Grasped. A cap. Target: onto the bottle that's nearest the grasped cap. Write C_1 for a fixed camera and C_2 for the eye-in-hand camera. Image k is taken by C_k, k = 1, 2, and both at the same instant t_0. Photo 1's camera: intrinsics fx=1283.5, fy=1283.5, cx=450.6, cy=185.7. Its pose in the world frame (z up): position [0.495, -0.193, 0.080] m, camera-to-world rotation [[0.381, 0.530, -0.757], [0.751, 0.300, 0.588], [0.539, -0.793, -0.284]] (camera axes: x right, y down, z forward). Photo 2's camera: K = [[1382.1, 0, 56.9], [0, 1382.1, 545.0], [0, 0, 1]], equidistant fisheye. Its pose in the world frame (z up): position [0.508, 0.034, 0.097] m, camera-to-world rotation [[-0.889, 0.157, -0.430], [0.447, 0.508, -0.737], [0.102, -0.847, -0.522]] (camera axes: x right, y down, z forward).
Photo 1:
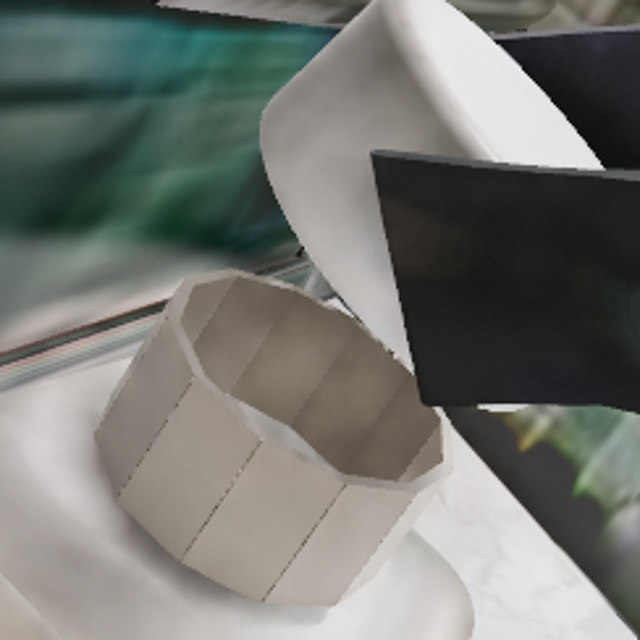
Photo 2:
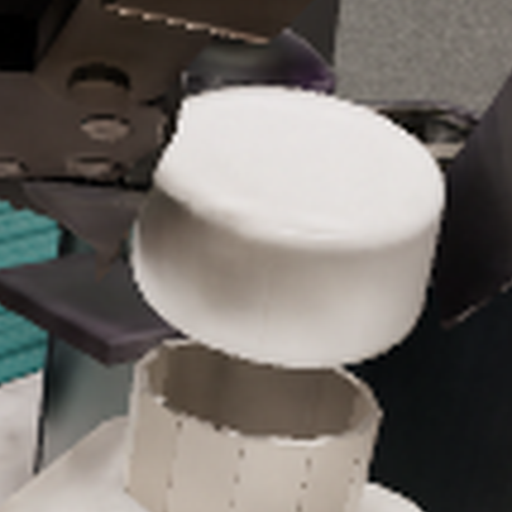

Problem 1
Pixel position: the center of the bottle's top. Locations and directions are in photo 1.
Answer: [317, 373]
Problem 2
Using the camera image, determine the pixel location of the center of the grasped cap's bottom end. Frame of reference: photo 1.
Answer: [396, 254]
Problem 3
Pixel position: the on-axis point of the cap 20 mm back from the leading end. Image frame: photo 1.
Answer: [535, 137]
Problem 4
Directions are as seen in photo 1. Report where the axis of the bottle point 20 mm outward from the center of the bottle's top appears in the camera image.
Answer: [412, 233]
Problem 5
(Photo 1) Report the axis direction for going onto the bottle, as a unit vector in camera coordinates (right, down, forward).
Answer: [-0.54, 0.79, 0.28]
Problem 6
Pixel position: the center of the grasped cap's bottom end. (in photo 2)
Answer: [277, 279]
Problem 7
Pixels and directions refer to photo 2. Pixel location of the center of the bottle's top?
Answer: [258, 386]
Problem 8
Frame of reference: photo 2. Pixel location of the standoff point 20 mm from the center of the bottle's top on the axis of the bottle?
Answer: [281, 260]
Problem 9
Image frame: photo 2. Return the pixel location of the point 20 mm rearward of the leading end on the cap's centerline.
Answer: [298, 159]
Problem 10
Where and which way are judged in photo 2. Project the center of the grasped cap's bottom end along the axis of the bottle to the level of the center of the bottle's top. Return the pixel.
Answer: [258, 386]
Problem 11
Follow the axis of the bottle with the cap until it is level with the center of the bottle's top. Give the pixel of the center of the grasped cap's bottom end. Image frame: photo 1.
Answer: [316, 372]
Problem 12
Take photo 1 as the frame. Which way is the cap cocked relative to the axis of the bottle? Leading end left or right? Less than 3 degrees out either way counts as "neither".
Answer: Left
